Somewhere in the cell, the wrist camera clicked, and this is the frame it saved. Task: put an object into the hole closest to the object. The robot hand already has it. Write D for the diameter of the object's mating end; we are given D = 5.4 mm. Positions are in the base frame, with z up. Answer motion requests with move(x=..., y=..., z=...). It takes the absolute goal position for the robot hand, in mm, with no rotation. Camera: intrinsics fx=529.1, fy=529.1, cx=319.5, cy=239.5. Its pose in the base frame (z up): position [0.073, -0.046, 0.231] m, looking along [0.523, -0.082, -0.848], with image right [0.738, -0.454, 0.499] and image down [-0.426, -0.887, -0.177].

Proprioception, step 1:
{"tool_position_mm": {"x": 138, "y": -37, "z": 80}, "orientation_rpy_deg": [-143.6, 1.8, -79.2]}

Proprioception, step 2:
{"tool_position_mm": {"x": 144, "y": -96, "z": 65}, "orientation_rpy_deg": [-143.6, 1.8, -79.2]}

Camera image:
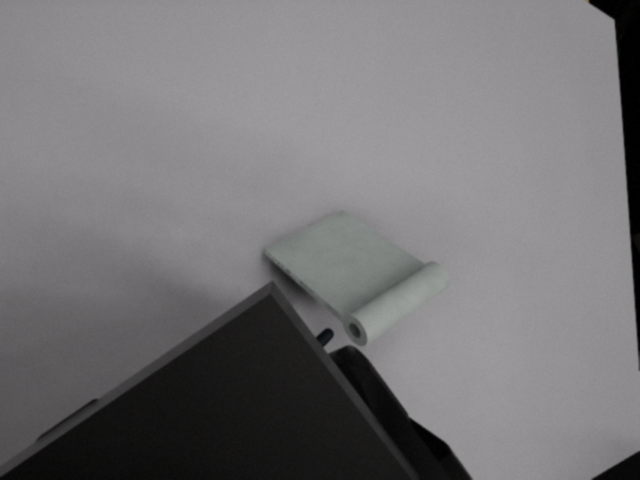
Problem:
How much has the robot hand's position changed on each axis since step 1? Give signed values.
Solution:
{"x": 6, "y": -59, "z": -15}
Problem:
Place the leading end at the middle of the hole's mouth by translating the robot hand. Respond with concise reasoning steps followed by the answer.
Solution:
Now at {"x": 144, "y": -96, "z": 65}
Move by {"x": 10, "y": -6, "z": -3}
x: 144 + 10 = 154
y: -96 - 6 = -102
z: 65 - 3 = 62
Answer: move(x=154, y=-102, z=62)
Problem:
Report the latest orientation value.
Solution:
[-143.6, 1.8, -79.2]
